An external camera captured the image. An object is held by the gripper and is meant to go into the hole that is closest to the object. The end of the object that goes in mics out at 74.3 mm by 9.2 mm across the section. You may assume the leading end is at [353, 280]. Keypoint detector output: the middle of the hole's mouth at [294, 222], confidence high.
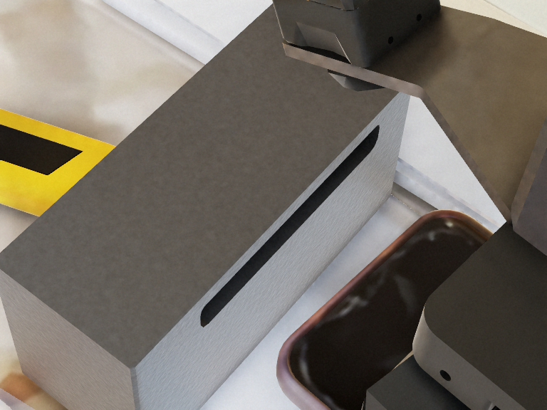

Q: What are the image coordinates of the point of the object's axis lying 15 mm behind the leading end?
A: [397, 315]
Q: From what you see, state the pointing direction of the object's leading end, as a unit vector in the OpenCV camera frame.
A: [-0.73, -0.59, 0.35]
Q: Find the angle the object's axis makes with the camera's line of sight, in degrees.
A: 74 deg
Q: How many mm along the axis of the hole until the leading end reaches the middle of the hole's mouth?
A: 20 mm
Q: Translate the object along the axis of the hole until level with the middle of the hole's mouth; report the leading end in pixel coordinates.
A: [293, 239]
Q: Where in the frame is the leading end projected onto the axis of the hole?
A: [355, 264]
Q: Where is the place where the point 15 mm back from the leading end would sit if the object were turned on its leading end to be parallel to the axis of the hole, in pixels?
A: [399, 312]
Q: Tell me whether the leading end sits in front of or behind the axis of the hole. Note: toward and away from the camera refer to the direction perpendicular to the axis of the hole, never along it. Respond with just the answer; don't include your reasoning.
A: Behind
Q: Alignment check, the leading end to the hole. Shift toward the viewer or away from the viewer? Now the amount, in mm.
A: Toward, 8 mm
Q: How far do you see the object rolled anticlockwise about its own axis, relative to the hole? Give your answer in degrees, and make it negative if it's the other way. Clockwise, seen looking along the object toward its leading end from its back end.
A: -3
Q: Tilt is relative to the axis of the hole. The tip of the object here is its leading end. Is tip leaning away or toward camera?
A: away
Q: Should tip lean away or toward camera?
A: toward
